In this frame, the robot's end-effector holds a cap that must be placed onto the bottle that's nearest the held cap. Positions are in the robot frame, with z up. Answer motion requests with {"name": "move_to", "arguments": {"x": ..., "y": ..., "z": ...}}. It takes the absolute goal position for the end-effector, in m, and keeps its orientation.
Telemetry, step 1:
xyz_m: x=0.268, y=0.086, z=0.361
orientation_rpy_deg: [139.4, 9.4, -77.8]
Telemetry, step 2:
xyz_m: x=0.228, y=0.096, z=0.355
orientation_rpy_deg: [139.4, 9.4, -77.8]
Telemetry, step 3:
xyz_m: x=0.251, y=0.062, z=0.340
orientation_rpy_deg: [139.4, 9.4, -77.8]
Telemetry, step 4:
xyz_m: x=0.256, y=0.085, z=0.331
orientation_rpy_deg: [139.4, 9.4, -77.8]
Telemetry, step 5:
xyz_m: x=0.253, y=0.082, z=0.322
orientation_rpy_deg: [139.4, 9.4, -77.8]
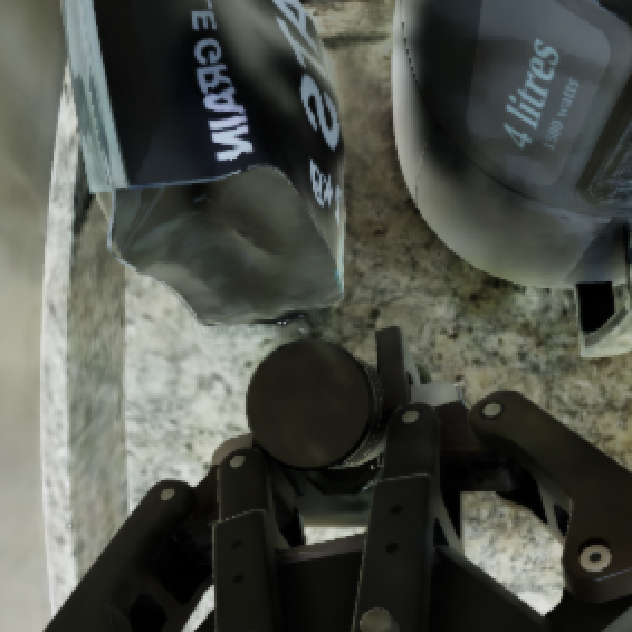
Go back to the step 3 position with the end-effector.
{"name": "move_to", "arguments": {"x": 0.251, "y": 0.062, "z": 0.340}}
